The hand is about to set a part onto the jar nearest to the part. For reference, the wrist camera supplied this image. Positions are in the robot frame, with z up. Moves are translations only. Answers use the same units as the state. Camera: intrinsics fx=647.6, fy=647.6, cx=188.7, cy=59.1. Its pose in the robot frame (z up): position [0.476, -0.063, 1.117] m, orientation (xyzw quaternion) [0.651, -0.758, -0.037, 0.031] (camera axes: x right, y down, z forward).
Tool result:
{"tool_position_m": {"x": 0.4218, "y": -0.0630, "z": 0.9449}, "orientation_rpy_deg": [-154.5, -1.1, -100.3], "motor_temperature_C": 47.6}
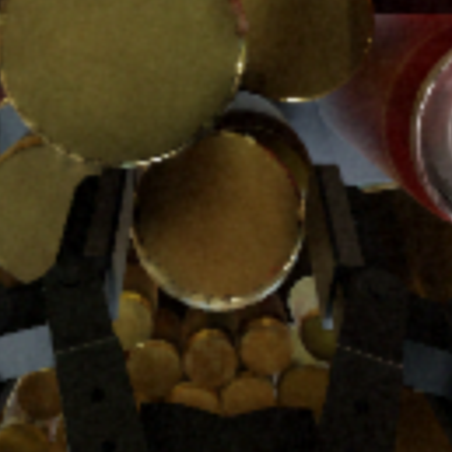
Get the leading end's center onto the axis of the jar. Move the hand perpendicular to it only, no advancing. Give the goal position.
{"x": 0.4216, "y": -0.0736, "z": 0.9449}
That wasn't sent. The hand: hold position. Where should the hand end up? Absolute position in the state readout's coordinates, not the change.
{"x": 0.4218, "y": -0.0630, "z": 0.9449}
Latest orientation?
[-154.5, -1.1, -100.3]
